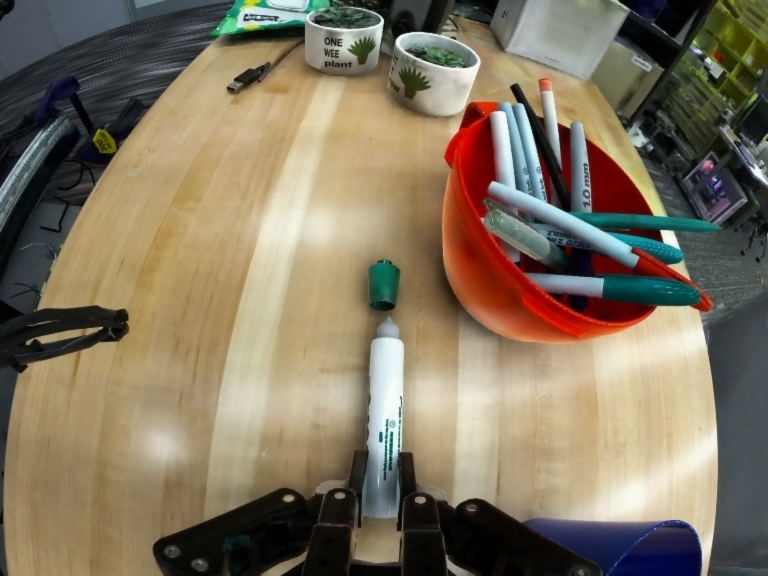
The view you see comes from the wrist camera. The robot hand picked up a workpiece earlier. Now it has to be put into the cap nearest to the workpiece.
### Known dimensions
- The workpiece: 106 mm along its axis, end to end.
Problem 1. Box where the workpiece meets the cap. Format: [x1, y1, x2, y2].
[340, 280, 470, 410]
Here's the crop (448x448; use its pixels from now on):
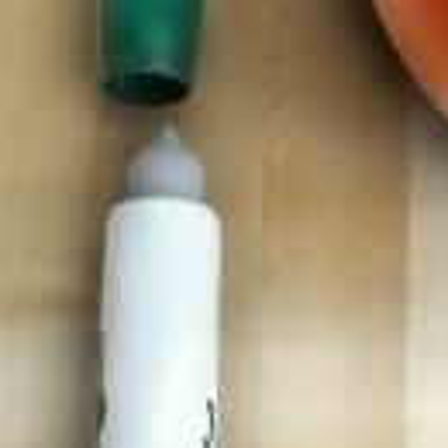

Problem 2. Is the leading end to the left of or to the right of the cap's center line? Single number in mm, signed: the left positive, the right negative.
-4

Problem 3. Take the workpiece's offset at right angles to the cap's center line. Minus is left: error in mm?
4 mm
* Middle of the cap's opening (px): (146, 89)
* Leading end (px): (167, 123)
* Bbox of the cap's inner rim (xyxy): [103, 72, 189, 105]
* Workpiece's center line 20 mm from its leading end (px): (162, 244)
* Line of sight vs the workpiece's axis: 68°
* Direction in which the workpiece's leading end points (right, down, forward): [0.04, -0.90, 0.44]
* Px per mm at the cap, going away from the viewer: 2.4

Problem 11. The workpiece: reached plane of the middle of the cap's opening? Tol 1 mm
No
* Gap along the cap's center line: 6 mm
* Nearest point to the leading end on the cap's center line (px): (145, 122)
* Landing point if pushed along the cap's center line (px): (168, 90)
